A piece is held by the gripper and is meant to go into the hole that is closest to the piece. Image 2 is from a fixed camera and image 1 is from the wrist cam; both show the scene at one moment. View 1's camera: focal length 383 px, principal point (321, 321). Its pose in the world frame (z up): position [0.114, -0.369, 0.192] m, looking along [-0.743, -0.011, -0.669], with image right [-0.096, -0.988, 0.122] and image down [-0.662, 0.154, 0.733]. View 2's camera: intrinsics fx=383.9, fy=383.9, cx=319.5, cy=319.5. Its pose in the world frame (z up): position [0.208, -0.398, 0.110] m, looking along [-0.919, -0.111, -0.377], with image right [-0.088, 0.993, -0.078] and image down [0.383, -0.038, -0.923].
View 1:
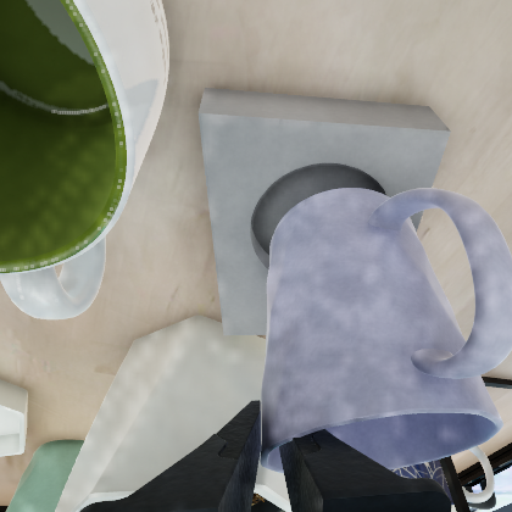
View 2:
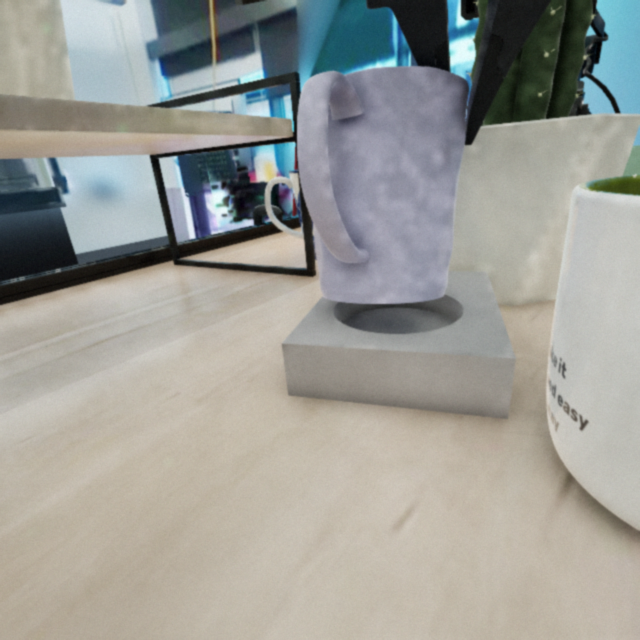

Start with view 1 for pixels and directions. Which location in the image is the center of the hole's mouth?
(323, 233)
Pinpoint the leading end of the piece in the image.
(340, 243)
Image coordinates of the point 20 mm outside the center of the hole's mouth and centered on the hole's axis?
(328, 258)
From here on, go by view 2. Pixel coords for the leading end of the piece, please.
(382, 294)
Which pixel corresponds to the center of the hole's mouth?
(396, 307)
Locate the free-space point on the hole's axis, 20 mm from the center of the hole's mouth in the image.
(396, 273)
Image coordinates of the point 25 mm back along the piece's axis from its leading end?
(382, 249)
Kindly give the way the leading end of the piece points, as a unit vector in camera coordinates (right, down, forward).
[0.03, 0.98, 0.20]
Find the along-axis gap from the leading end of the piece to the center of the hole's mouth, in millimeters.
7.6 mm
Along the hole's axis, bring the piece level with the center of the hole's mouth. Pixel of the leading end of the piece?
(382, 306)
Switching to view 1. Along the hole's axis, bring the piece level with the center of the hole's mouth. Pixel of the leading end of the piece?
(338, 235)
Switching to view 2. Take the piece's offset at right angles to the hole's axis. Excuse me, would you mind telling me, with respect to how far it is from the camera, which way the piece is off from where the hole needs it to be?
Too far from the camera
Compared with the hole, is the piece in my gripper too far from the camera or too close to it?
It's too far from the camera.
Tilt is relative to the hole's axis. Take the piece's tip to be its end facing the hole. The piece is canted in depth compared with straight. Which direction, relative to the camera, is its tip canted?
Toward the camera
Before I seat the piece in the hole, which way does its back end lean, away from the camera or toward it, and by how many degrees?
Away from the camera, by 11 degrees.
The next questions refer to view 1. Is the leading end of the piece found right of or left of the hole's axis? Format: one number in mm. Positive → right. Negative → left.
+7.4
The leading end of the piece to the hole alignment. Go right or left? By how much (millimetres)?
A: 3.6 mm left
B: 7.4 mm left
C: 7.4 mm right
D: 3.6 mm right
B
